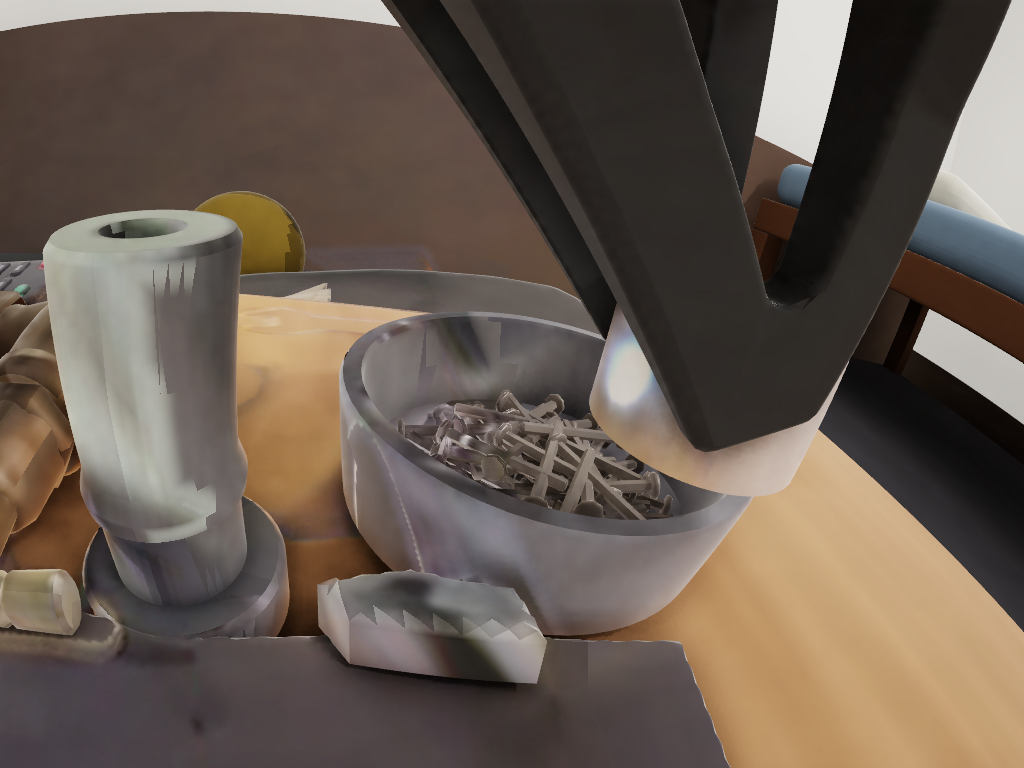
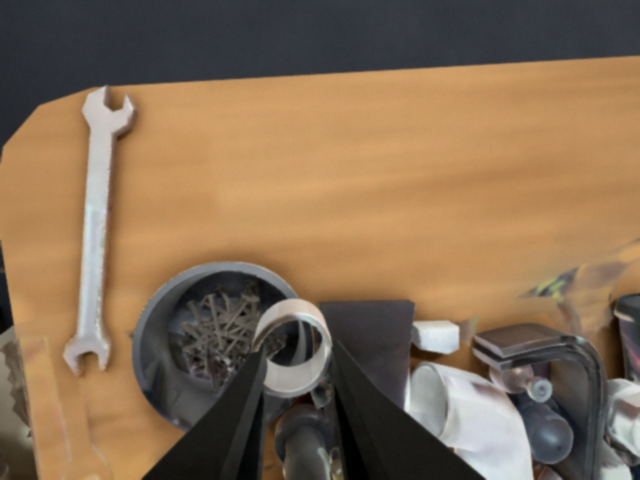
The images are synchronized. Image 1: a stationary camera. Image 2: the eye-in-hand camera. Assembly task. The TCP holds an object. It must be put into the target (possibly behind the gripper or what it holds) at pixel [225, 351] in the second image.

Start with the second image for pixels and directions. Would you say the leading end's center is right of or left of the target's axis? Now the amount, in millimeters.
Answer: right, 24.1 mm
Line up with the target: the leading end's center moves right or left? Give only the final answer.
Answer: left
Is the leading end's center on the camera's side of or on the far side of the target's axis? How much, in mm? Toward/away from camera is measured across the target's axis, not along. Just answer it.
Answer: camera's side, 18.0 mm
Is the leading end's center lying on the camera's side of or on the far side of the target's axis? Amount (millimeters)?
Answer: camera's side, 18.0 mm
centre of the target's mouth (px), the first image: (559, 389)
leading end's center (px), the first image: (694, 430)
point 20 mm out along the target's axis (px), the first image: (589, 283)
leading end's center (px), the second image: (291, 334)
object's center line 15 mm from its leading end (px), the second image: (291, 350)
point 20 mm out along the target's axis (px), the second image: (212, 375)
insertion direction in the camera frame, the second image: [-0.11, -0.02, 0.99]
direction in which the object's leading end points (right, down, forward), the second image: [-0.10, -0.04, 0.99]
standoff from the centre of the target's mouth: 10.5 mm
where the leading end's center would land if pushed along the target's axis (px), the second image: (291, 325)
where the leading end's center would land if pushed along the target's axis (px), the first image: (665, 492)
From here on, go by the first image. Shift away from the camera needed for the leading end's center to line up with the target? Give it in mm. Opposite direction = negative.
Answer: +21.0
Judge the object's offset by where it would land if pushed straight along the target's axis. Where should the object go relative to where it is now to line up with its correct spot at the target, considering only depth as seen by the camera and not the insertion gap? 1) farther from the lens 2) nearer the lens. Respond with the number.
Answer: 1
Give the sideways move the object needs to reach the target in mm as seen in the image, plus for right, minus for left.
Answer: -21.6 mm
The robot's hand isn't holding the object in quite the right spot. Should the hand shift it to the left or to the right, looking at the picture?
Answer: It should shift it to the left.
